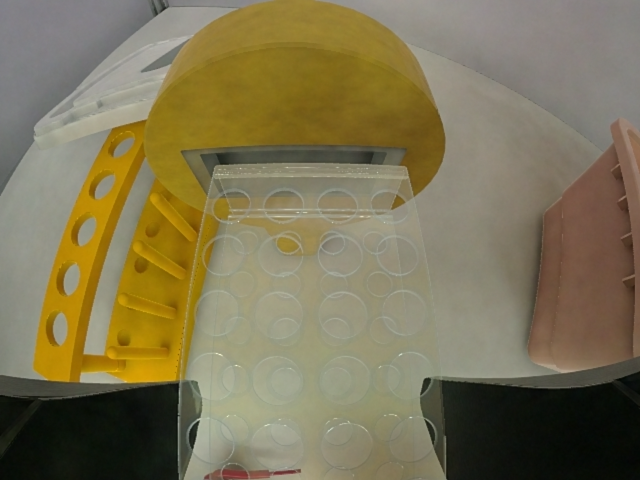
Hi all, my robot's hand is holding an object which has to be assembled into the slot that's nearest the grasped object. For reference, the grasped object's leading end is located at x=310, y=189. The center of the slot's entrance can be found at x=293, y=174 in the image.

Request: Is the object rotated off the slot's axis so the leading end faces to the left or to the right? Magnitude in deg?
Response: 0.9 degrees right
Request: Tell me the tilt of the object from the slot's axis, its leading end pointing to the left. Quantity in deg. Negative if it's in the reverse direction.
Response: -0.9
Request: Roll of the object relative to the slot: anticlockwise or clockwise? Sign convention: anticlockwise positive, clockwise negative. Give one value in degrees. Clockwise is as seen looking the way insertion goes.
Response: +0.6
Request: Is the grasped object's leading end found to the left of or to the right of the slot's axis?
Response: Right
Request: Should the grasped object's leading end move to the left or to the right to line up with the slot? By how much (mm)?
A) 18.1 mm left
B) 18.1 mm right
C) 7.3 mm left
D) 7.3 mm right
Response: C
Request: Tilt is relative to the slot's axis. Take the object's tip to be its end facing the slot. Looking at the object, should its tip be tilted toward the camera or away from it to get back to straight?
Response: toward
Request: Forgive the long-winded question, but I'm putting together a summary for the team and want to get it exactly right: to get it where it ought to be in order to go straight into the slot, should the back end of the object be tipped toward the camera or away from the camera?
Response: Away
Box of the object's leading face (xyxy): [214, 164, 406, 213]
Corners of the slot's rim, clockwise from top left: x=199, y=154, x=387, y=152, x=370, y=193, x=220, y=195
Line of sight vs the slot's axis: 57.1 degrees
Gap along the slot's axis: 8.4 mm
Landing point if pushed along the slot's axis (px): x=310, y=172
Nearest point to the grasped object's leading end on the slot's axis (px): x=293, y=191
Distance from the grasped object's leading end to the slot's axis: 7.4 mm
